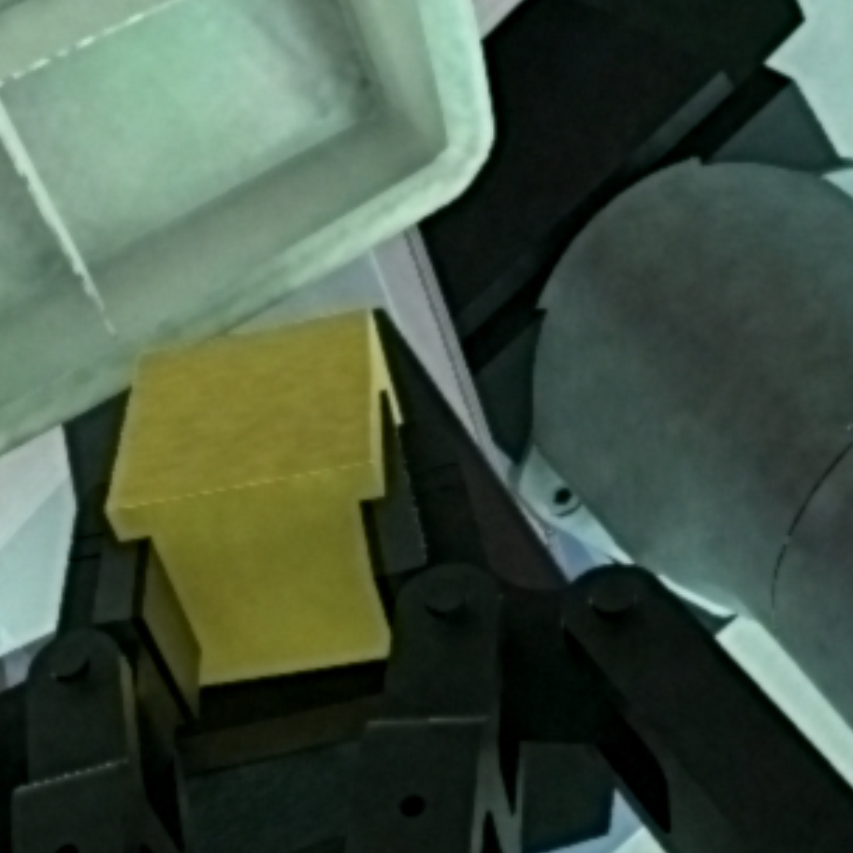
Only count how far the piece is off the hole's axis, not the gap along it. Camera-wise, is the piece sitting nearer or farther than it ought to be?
nearer

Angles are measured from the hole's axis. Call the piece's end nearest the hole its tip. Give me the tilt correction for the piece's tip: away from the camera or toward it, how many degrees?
Toward the camera, 4.4°

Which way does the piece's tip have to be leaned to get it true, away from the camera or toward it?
Toward

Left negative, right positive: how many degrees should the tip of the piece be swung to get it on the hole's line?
-11.0°

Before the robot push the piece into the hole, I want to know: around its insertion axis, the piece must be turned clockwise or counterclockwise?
Counterclockwise

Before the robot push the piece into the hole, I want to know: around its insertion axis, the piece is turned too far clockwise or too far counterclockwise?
Too far clockwise

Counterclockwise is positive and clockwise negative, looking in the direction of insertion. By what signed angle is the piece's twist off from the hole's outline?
-16.6°

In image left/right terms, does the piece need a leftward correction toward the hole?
Yes

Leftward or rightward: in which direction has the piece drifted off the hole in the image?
Rightward

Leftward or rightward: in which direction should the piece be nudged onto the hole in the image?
Leftward
